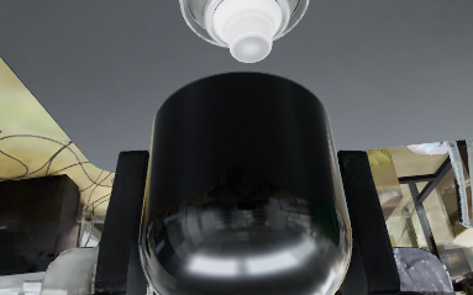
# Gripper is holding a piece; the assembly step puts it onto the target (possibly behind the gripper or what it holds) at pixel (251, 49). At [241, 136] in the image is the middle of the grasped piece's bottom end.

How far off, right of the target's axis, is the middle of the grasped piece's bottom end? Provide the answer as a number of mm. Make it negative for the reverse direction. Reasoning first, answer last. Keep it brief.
Leading end at [241, 136], target at [251, 49]
Gap along the axis ≈ 38.0 mm
Pushed straight on, it lands at [232, 43]
Its miss has a component of 17.9 px left
Scale that way ≈ 2.85 px/mm
Offset = 17.9 / 2.85 = 6.3 mm
Final answer: -6.3
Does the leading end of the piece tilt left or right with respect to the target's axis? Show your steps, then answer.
Leading end at [241, 136]
30 mm back along its center line: [244, 227]
If it were straight, that would be at [250, 232]
The difference has a component of 5.3 px left
At about 3.83 px/mm, that's 5.3 / 3.83 = 1.4 mm
Its rear end leans asin(1.4 / 30) = 3° that way, so its leading end points right
Final answer: Right
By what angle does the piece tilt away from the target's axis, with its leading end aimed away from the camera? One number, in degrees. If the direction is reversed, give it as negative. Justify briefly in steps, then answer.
Leading end at [241, 136]
30 mm back along its center line: [244, 227]
If it were straight, that would be at [250, 232]
The difference has a component of 4.8 px closer to the camera
At about 1.25 px/mm, that's 4.8 / 1.25 = 3.8 mm
Its rear end leans asin(3.8 / 30) = 7° that way, so its leading end points farther from the camera
Final answer: +7
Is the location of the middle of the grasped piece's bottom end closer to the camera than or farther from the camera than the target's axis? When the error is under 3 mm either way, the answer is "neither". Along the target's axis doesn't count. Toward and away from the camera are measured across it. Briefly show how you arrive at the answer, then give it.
Leading end at [241, 136], target at [251, 49]
Gap along the axis ≈ 38.0 mm
Pushed straight on, it lands at [232, 43]
Its miss has a component of 8.1 px closer to the camera
Scale that way ≈ 2.02 px/mm
Offset = 8.1 / 2.02 = 4.0 mm
Final answer: Closer
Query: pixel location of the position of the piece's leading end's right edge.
[330, 129]
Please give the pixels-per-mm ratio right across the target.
2.8
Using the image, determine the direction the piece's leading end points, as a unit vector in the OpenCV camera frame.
[-0.01, -0.80, 0.60]
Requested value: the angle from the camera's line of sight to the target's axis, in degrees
47
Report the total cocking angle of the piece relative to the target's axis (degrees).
8
